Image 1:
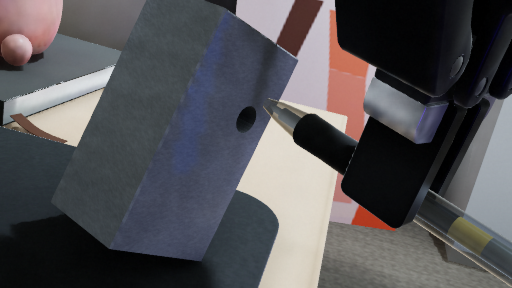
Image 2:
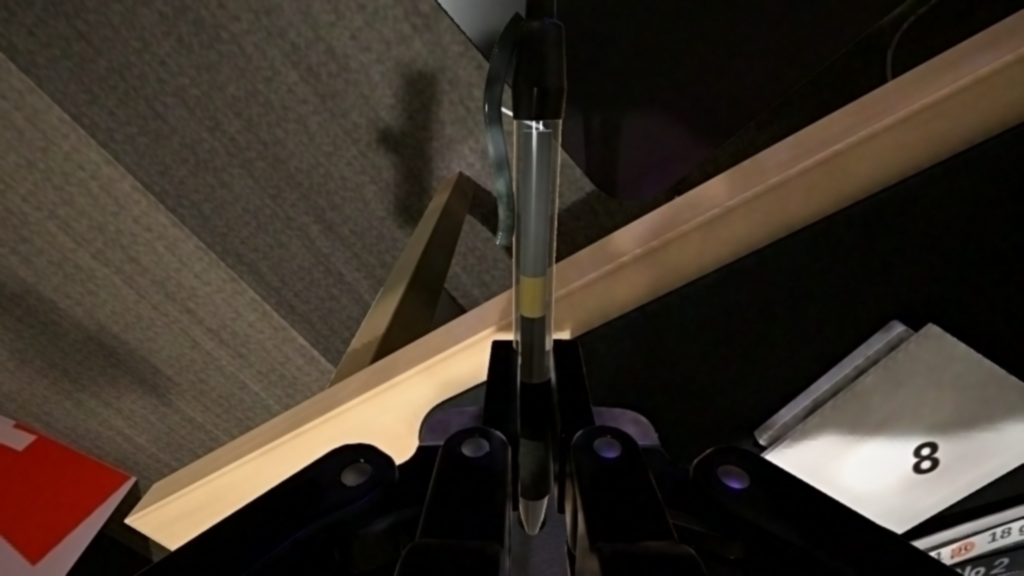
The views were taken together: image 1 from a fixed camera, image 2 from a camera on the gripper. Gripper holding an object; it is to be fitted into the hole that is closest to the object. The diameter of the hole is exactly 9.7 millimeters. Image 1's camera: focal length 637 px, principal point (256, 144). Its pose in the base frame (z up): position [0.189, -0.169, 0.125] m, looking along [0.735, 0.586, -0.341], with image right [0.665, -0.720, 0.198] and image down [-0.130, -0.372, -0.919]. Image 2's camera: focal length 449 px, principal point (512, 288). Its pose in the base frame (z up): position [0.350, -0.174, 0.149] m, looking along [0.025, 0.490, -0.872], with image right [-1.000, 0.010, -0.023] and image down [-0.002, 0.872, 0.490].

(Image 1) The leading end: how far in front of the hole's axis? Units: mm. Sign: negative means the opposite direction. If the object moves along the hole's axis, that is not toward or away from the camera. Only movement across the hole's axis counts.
3.0
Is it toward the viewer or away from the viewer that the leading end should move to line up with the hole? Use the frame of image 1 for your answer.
away
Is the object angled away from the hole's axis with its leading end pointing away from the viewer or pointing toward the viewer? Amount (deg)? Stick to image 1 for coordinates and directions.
3 deg toward
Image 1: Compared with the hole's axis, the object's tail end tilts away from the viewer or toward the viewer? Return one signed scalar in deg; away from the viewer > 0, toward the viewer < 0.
3
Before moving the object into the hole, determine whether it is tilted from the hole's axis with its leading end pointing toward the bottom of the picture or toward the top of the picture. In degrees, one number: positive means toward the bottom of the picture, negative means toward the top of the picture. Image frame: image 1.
-7
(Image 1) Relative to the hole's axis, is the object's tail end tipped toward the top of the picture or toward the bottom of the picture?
down
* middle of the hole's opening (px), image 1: (246, 119)
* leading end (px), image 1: (266, 103)
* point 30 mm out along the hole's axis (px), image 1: (314, 153)
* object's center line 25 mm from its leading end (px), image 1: (323, 140)
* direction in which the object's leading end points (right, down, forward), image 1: [-0.69, -0.49, 0.54]
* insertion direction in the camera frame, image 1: [-0.72, -0.37, 0.59]
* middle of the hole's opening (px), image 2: (531, 518)
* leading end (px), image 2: (532, 529)
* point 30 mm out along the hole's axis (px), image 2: (533, 454)
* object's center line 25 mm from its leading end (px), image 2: (533, 465)
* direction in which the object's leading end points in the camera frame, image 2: [0.01, 0.93, 0.37]
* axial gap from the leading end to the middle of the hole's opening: 7.0 mm
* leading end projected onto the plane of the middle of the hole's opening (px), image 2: (531, 543)
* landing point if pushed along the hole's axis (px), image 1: (251, 96)
